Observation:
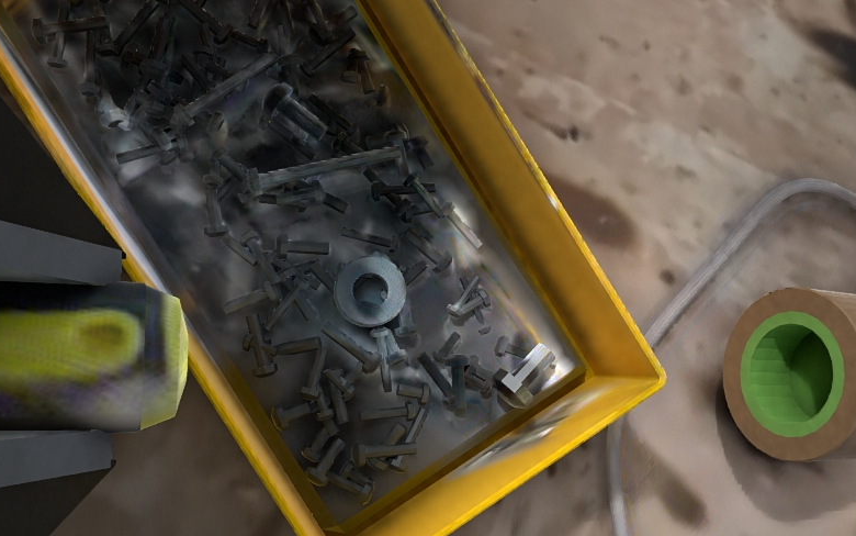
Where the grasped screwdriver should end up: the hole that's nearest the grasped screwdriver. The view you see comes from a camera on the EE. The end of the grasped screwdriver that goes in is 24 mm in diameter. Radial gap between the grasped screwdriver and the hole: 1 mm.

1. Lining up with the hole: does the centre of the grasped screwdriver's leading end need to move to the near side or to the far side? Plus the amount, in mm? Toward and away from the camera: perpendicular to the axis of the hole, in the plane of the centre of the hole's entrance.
near side, 3 mm
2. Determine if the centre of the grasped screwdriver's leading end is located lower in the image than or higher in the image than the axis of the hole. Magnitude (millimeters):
0 mm
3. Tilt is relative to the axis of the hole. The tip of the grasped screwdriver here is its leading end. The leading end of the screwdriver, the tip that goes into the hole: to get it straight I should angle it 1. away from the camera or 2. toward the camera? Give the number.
1
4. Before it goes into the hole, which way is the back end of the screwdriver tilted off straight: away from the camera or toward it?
The back end is tilted 17.7° away from the camera.
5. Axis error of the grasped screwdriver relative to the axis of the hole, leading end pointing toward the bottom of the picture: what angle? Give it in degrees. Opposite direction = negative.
-1.1
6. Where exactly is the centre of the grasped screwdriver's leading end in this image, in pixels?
(186, 357)
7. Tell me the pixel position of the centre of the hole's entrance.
(789, 373)
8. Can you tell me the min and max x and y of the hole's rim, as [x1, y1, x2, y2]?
[749, 323, 833, 424]
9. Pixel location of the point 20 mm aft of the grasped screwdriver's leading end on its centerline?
(49, 356)
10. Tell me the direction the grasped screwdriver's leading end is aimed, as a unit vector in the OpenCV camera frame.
[0.93, 0.04, 0.37]
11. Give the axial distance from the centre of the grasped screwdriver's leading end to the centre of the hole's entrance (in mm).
156 mm
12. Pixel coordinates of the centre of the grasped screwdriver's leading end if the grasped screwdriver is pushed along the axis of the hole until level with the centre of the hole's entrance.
(779, 374)
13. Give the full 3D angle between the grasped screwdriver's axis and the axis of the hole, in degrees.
17.7 degrees
